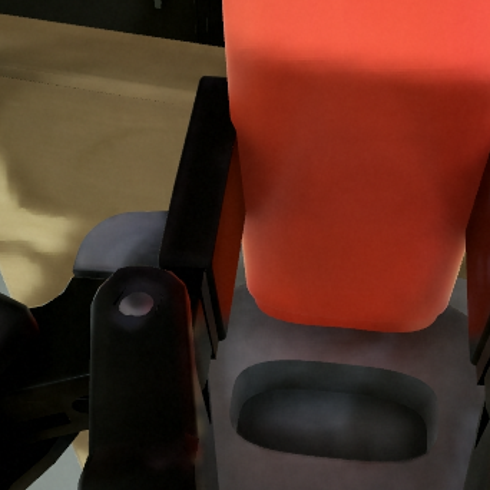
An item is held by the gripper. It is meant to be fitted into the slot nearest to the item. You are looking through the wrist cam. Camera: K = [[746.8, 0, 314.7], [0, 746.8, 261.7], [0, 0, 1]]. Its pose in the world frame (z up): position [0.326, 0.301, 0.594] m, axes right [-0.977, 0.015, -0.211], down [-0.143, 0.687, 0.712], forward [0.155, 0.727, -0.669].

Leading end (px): (346, 292)
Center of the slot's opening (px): (334, 409)
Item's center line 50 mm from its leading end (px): (361, 139)
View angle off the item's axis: 29°
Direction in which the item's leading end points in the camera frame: [-0.01, 0.52, 0.85]
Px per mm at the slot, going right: 4.8
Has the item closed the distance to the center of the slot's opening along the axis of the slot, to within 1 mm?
No
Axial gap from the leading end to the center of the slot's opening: 7.7 mm
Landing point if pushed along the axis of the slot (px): (345, 309)
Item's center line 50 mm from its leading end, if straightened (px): (362, 141)
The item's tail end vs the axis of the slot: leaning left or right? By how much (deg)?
0°
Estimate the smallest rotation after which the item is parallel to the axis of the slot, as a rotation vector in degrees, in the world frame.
[-1, 0, 0]
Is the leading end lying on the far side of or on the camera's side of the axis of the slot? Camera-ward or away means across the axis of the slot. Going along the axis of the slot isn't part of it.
Far side
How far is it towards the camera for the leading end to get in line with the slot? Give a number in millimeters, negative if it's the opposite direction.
23.6
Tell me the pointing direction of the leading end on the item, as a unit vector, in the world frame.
[0.07, 0.98, -0.20]
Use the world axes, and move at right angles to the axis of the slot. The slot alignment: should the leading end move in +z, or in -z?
+z
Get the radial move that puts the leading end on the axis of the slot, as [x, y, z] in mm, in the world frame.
[-2.1, 5.0, 22.9]
